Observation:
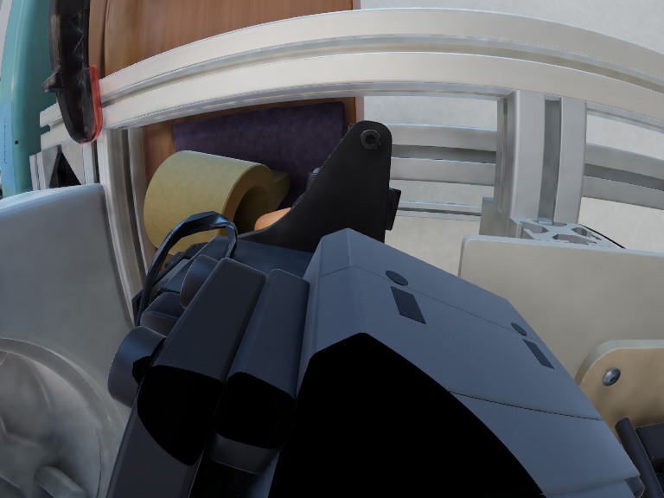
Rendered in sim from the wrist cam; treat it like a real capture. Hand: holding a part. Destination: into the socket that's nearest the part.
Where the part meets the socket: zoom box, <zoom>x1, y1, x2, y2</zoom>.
<zoom>130, 130, 300, 300</zoom>
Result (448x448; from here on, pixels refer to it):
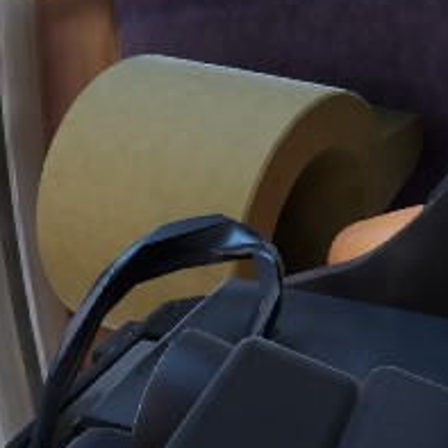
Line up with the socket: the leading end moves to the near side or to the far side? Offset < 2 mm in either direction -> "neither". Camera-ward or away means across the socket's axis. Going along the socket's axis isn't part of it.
far side
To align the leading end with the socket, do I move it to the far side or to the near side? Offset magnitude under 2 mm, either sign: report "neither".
far side
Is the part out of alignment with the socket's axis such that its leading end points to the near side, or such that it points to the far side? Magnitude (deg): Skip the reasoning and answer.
5° to the near side
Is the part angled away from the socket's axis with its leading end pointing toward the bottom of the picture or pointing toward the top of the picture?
down
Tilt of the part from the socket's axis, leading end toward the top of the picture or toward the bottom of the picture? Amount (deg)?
6° down
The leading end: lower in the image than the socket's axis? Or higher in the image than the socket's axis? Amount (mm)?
1.8 mm lower
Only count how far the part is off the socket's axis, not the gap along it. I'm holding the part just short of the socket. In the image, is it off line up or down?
down
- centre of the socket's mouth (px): x=319, y=242
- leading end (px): x=330, y=255
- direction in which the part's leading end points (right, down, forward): [-0.98, -0.17, 0.09]
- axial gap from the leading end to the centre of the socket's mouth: 4.8 mm
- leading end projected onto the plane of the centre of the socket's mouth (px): x=307, y=249
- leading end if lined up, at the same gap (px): x=342, y=248
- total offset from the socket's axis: 4.5 mm
